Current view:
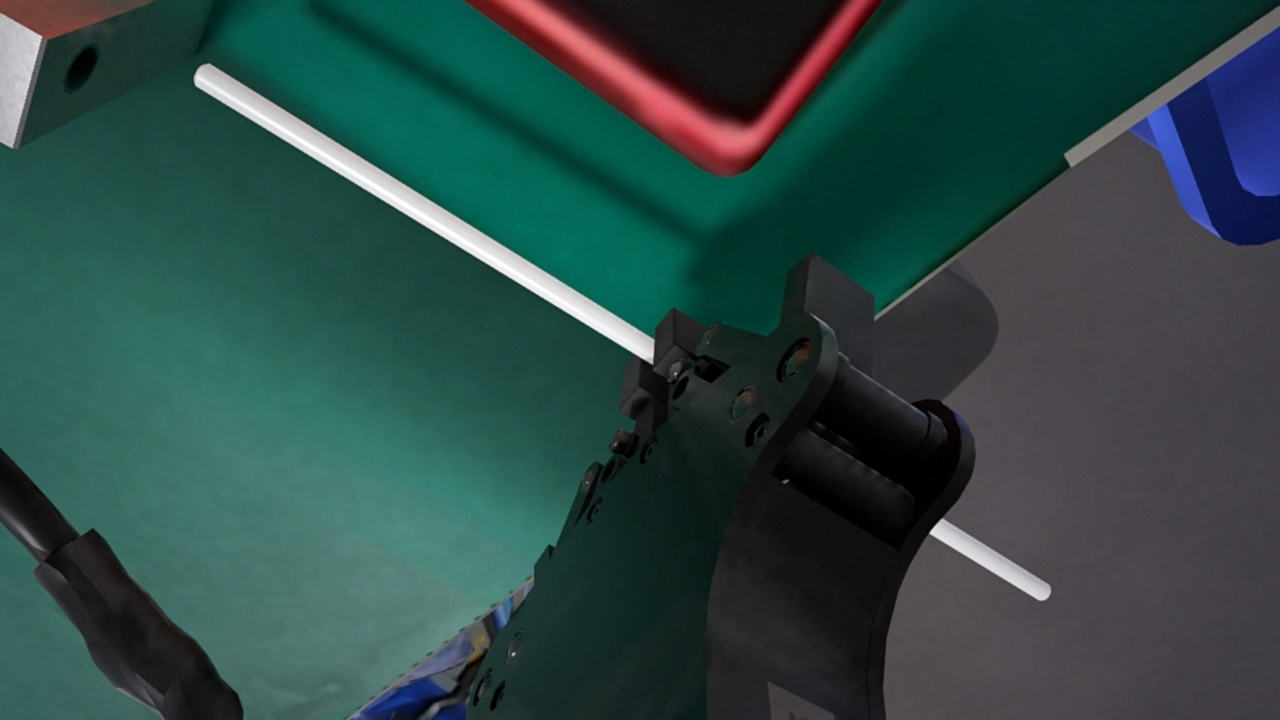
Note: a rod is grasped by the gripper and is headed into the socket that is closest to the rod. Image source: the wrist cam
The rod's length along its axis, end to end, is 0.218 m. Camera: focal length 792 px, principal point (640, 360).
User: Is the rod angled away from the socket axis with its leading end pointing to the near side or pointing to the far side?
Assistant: Far side

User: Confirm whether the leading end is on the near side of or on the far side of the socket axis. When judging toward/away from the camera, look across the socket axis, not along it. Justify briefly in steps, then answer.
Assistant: Leading end at (199, 73), socket at (82, 68)
Gap along the axis ≈ 10.3 mm
Pushed straight in, it lands at (140, 37)
Its miss has a component of 35.1 px to the far side
Scale that way ≈ 2.47 px/mm
Offset = 35.1 / 2.47 = 14.2 mm
Final answer: Far side

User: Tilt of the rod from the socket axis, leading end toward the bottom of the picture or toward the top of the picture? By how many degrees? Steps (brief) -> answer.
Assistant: Leading end at (199, 73)
50 mm back along its center line: (449, 226)
If it were straight, that would be at (452, 221)
The difference has a component of 6.0 px toward the bottom of the picture
At about 5.1 px/mm, that's 6.0 / 5.1 = 1.2 mm
Its tail end leans asin(1.2 / 50) = 1° that way, so its leading end points toward the top of the picture
Final answer: 1 deg up
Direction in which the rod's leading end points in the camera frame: [-0.82, -0.50, -0.27]
